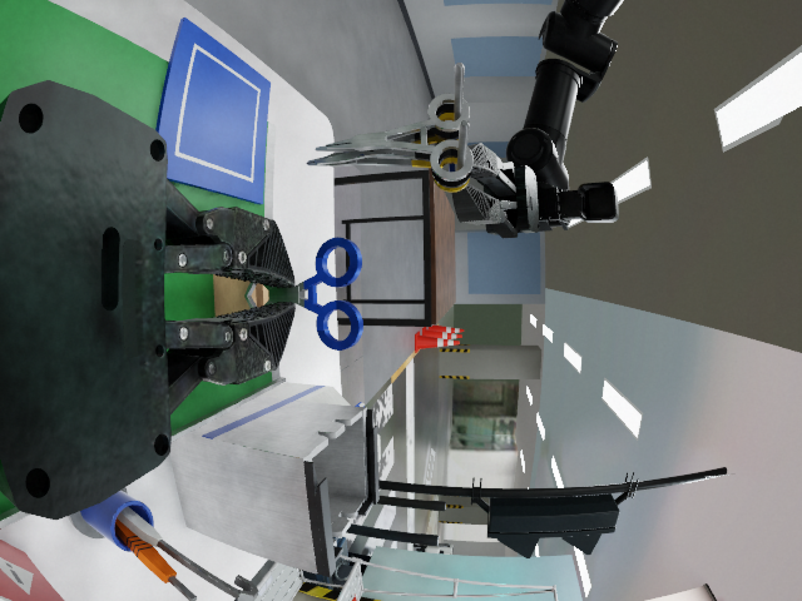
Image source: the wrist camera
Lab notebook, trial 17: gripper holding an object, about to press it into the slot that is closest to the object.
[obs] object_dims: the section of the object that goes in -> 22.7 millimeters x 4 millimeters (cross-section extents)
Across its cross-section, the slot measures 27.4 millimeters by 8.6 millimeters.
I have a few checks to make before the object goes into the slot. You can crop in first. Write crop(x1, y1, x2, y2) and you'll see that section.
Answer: crop(200, 200, 390, 390)
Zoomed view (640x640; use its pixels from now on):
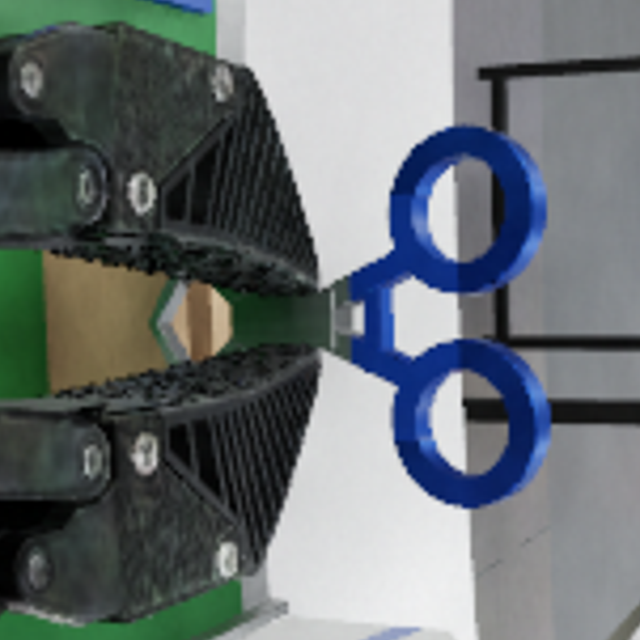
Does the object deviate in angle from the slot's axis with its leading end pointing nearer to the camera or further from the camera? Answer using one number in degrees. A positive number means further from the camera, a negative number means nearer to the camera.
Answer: 6
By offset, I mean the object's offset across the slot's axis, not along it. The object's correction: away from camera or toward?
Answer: Away from the camera.
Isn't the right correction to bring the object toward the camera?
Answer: No
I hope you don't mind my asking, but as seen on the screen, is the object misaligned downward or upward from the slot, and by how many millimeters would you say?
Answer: Downward, 2.4 mm
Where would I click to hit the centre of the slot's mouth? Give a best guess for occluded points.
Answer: [199, 309]
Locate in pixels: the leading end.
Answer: [155, 323]
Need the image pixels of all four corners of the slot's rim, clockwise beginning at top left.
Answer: [185, 242], [209, 242], [214, 374], [190, 378]
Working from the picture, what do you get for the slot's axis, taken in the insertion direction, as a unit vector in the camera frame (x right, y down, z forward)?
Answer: [-0.97, 0.01, 0.23]
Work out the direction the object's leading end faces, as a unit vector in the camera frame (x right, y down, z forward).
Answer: [-0.94, 0.01, 0.33]
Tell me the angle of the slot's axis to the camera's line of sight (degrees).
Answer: 54 degrees
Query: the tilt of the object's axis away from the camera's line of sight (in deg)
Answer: 46 degrees
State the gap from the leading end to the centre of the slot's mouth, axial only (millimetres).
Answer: 2.7 mm
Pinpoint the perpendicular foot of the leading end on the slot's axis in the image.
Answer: [210, 309]
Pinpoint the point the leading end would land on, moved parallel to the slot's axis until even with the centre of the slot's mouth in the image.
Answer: [144, 323]
